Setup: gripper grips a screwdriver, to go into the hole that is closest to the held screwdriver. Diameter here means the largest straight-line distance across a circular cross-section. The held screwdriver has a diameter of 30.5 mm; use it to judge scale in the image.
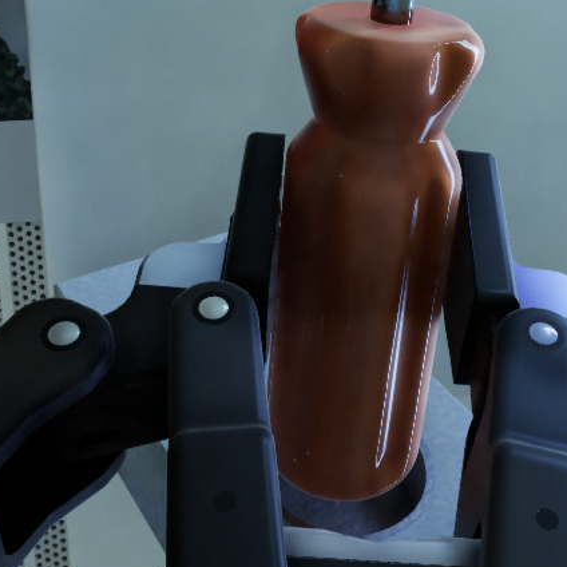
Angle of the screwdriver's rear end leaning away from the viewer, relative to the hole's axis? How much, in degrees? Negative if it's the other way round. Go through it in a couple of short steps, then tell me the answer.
If it were straight, the screwdriver would be seen about 42° from end-on
It's seen about 48° from end-on
Its rear end leans 48 - 42 = 6° away from the viewer, so its leading end points toward the viewer
Answer: 6
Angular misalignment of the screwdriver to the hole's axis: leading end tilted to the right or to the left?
right
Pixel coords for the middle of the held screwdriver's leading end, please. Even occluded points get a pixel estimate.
[338, 453]
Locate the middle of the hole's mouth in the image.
[345, 463]
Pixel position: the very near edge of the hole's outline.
[335, 533]
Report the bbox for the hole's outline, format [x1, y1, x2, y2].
[265, 402, 426, 535]
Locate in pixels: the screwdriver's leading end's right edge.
[408, 464]
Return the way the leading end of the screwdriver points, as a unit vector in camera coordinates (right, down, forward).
[-0.10, 0.92, 0.38]
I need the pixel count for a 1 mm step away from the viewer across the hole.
4.1
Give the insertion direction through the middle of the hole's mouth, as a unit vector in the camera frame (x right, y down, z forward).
[-0.11, 0.87, 0.49]
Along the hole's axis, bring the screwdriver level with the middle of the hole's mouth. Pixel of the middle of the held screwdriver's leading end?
[336, 462]
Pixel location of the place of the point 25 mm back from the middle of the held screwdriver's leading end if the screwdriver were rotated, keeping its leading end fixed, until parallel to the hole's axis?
[353, 357]
